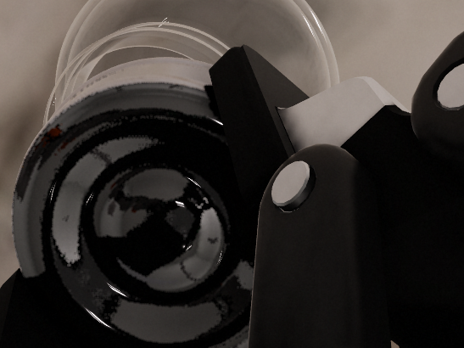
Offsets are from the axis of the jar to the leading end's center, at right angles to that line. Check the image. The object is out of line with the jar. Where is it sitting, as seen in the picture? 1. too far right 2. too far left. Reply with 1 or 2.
1
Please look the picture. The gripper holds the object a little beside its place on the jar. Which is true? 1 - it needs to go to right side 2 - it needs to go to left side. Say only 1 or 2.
2
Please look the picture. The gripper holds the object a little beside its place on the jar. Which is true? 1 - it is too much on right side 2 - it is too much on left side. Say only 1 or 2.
1
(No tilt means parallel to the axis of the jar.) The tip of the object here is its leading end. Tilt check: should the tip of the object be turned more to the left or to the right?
right
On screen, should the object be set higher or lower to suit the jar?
higher
